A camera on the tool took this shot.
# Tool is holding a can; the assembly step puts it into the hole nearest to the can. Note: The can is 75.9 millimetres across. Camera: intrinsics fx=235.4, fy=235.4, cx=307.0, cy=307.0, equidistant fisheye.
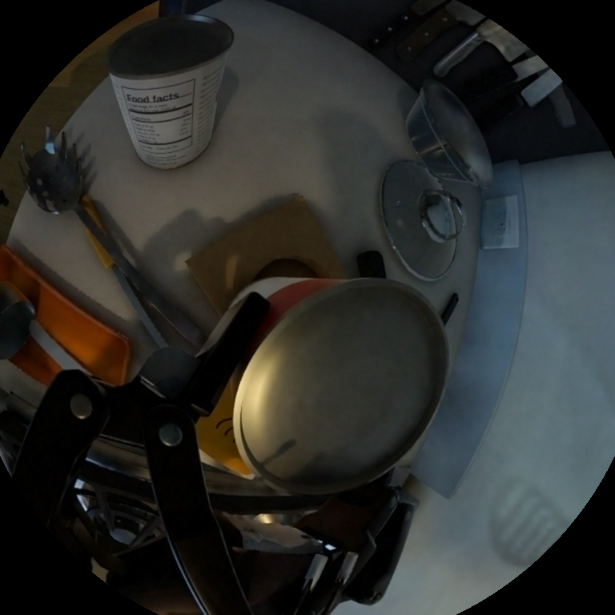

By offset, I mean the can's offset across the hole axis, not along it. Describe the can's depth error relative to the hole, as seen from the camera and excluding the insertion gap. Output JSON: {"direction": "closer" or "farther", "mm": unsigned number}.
{"direction": "closer", "mm": 11.4}
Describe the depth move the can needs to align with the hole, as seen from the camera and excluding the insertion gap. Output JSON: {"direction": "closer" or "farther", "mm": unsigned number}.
{"direction": "farther", "mm": 11.4}
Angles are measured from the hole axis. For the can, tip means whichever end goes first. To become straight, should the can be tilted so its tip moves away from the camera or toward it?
It should be tilted so its tip moves toward the camera.
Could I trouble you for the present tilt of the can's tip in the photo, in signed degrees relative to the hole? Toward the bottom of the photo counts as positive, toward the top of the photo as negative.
-3.9°
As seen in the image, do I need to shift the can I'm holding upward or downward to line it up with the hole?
upward
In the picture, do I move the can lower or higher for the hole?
Move it higher in the picture.
